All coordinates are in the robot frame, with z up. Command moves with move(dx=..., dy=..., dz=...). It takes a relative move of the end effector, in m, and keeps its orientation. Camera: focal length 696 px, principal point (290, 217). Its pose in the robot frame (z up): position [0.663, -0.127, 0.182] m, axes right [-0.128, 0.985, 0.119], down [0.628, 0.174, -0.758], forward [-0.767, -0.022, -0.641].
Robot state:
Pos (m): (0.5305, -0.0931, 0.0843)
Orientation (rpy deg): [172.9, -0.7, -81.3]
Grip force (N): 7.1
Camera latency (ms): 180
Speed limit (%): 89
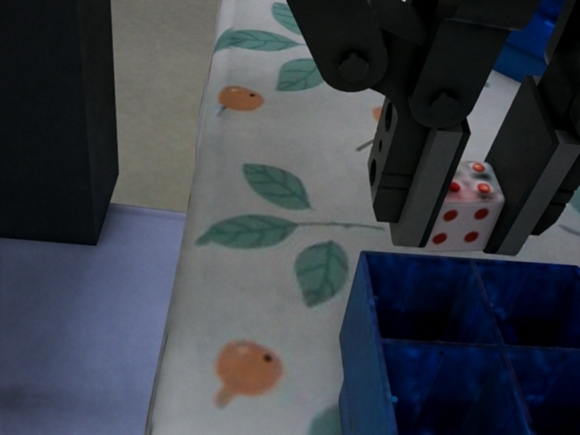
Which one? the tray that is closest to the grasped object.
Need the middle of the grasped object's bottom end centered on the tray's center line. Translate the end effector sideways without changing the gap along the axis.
move(dx=0.0045, dy=0.0002, dz=0.0000)
